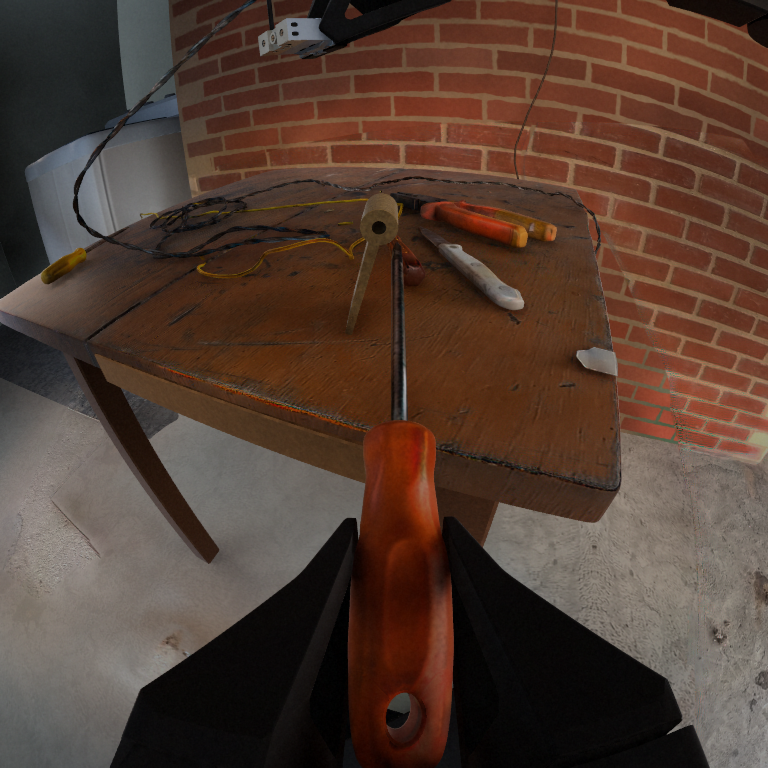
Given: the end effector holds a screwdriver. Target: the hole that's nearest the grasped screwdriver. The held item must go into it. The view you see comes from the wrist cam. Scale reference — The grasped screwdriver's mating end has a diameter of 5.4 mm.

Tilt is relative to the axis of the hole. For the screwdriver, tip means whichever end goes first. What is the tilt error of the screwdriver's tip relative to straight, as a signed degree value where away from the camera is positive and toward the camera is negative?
-13°
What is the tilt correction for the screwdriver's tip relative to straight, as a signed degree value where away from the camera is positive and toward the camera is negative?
+13°
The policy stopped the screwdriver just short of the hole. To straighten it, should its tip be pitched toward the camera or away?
Its tip should be pitched away from the camera.
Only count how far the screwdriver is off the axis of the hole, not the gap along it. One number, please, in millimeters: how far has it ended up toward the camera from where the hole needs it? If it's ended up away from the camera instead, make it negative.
-6.0 mm
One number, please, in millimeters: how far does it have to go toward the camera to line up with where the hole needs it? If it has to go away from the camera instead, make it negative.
+6.0 mm
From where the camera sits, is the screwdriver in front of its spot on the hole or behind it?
behind
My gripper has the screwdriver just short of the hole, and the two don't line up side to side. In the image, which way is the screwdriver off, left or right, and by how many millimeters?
Right, 8.9 mm
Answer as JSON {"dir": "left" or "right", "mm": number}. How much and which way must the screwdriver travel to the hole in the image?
{"dir": "left", "mm": 8.9}
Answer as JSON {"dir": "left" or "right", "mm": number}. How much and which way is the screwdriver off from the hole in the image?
{"dir": "right", "mm": 8.9}
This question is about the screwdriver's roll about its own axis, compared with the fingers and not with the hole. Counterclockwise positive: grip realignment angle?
+23°
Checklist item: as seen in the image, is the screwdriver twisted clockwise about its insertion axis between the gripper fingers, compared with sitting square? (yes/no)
Yes
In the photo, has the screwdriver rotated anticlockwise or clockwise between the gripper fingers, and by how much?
It has rotated 23° clockwise between the fingers.
